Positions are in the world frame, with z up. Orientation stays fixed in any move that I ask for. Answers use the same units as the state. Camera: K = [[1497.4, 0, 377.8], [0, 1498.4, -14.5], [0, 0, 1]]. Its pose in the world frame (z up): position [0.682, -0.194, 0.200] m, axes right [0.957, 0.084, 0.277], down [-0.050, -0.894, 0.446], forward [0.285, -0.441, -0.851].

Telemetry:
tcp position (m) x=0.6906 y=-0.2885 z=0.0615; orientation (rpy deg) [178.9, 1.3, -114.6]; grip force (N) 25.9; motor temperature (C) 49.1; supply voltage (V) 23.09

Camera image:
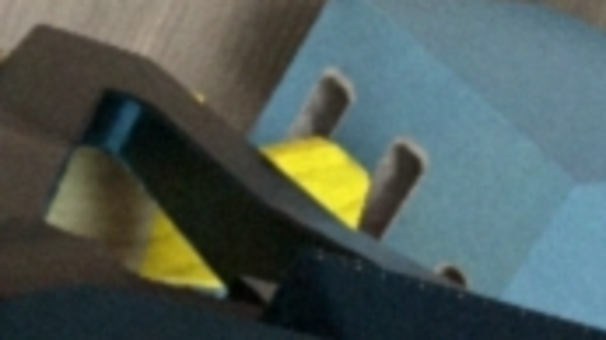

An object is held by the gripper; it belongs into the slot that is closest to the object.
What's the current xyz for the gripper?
x=0.6906 y=-0.2885 z=0.0615
